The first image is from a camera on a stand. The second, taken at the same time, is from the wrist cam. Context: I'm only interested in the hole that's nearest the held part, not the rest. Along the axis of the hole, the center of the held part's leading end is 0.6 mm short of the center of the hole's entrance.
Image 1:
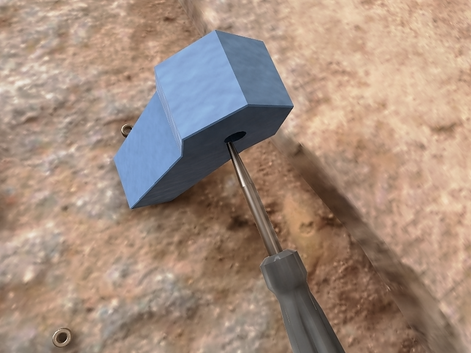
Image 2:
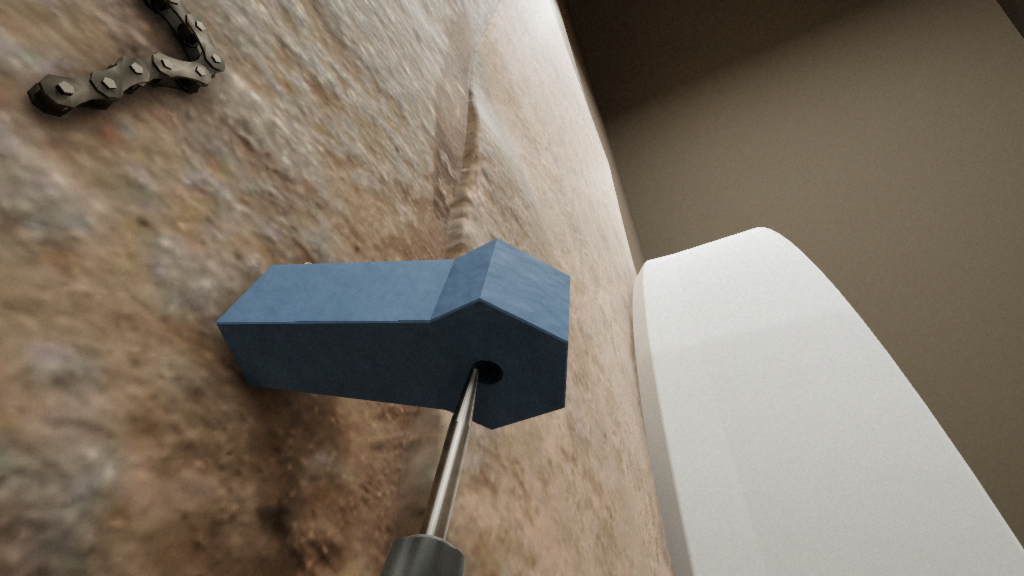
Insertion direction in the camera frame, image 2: [0.12, -0.58, 0.80]

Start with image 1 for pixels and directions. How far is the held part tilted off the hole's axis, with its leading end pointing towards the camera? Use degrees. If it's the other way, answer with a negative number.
+1

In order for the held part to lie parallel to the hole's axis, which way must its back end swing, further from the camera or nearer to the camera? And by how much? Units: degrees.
1 degree nearer
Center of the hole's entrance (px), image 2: [486, 372]
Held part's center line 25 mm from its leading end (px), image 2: [456, 441]
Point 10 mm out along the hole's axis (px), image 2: [480, 398]
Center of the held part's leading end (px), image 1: [228, 142]
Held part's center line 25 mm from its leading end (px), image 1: [251, 194]
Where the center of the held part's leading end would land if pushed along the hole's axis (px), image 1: [228, 141]

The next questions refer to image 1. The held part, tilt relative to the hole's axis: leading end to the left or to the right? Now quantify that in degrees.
0 degrees

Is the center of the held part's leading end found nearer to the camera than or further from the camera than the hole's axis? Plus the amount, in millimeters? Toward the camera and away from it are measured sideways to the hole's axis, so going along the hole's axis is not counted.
1.4 mm further

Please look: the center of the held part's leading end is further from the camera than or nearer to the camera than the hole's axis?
Further
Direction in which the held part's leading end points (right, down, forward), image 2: [0.12, -0.60, 0.79]
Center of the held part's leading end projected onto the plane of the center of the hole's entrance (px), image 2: [474, 369]
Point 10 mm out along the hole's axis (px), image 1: [243, 157]
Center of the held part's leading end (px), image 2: [474, 370]
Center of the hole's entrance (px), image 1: [235, 137]
